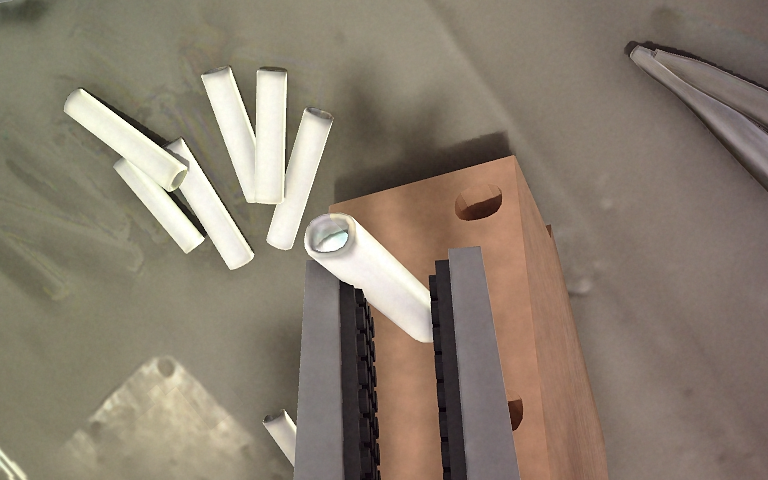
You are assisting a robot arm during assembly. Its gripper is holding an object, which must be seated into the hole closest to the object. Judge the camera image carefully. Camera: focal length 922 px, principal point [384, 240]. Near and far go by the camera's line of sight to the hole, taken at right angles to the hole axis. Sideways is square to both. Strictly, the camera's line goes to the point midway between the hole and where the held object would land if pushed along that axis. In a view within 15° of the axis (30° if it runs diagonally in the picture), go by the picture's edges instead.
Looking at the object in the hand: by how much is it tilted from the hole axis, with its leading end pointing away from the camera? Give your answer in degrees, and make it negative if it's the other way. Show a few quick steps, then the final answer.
If it were straight, the object would be seen about 38° from end-on
It's seen about 26° from end-on
Its tail end leans 38 - 26 = 12° towards the camera, so its leading end points away from the camera
Answer: 12
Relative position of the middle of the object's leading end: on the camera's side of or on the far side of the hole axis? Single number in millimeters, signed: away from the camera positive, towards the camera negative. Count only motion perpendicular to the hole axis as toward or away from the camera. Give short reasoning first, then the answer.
Leading end at [432, 324], hole at [494, 412]
Gap along the axis ≈ 26.7 mm
Pushed straight in, it lands at [481, 398]
Its miss has a component of 18.5 px away from the camera
Scale that way ≈ 4.68 px/mm
Offset = 18.5 / 4.68 = 4.0 mm
Answer: 4.0
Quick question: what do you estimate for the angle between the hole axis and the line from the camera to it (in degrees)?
32°
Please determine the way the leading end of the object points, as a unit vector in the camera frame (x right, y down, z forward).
[0.37, 0.37, 0.85]
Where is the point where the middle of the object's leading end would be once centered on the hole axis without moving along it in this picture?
[445, 338]
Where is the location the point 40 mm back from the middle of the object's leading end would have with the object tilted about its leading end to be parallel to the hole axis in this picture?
[329, 171]
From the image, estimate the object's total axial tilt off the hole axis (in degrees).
15°
